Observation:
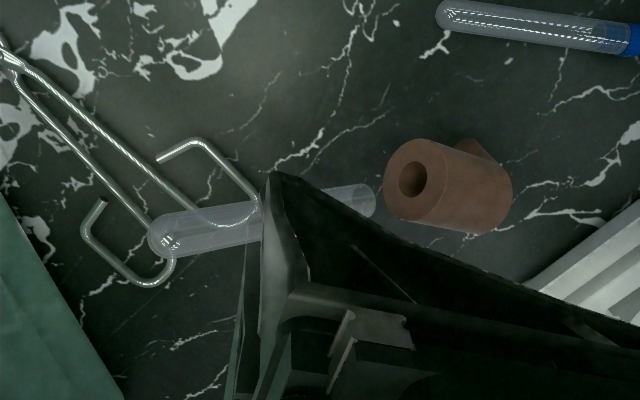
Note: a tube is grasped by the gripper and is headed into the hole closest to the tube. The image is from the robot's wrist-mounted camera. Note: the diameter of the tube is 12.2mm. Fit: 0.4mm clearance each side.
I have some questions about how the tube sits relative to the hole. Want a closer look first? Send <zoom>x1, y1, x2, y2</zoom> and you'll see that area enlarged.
<zoom>310, 110, 470, 270</zoom>
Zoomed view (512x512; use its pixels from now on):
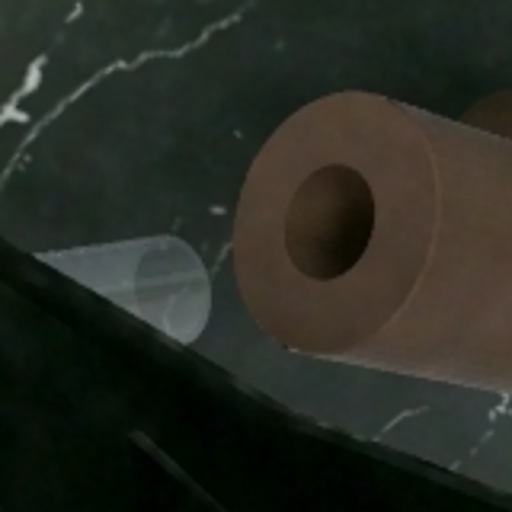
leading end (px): (169, 290)
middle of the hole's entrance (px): (328, 222)
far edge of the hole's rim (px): (286, 213)
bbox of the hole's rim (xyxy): [284, 164, 375, 280]
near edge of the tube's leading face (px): (210, 300)
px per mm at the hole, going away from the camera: 6.7
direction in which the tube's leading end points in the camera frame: [0.75, -0.13, 0.65]
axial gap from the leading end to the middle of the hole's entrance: 14.9 mm
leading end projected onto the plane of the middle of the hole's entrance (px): (264, 310)
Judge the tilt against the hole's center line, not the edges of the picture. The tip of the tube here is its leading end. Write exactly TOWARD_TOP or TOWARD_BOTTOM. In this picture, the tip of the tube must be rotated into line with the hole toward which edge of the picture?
TOWARD_BOTTOM
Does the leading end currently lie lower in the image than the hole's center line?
yes
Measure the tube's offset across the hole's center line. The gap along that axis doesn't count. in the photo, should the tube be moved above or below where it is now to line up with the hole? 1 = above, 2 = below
1
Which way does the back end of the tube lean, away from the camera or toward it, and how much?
Toward the camera, 5 degrees.
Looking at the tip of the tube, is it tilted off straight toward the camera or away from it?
Away
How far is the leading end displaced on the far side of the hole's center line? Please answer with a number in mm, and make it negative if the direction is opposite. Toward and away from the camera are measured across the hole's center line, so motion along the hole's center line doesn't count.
6.3
